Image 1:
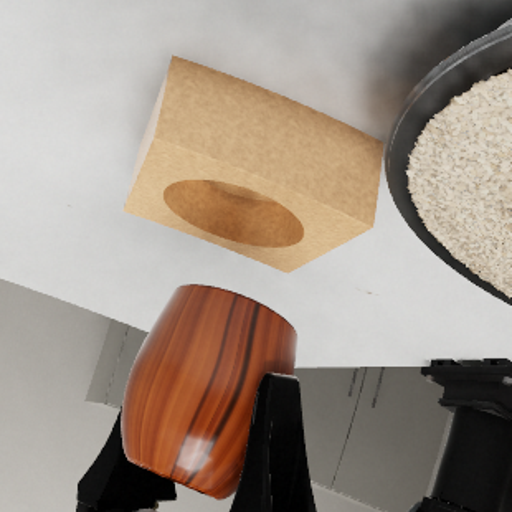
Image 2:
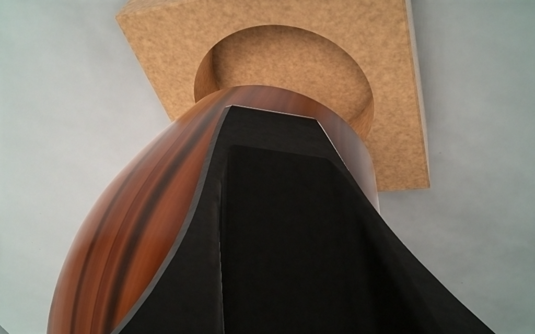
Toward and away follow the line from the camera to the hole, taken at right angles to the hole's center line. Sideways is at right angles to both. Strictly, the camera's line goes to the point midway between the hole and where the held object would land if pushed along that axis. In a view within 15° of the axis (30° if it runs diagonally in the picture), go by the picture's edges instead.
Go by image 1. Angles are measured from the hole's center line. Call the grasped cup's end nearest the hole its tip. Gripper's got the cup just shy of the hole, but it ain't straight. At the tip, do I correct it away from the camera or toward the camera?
Toward

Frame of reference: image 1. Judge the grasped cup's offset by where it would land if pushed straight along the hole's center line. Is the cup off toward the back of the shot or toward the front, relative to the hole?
Toward the front

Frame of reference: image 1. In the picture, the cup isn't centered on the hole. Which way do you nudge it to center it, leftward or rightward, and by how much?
Leftward, 13 mm

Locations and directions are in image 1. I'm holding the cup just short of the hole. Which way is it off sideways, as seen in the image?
Right.

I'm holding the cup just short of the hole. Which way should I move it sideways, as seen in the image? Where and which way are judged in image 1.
Left.

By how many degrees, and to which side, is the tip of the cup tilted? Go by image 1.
3.1° to the right

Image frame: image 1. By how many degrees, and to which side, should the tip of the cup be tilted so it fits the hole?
3.1° to the left
